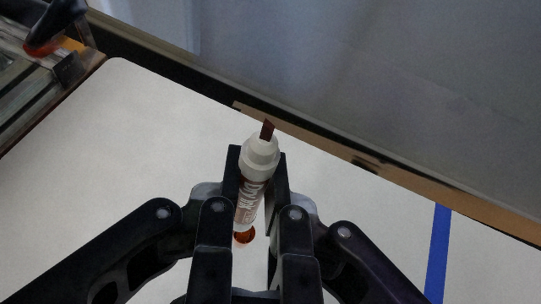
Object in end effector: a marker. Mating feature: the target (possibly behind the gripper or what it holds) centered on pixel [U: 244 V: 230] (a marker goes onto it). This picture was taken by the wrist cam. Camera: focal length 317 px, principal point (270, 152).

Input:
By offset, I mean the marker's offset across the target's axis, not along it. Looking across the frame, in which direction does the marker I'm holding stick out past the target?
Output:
To the left.
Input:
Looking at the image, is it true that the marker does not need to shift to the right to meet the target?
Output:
No
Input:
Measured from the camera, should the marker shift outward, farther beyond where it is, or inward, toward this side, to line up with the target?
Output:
Outward
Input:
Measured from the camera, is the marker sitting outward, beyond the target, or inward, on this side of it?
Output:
Inward
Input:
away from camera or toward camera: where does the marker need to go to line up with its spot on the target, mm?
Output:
away from camera, 4.1 mm
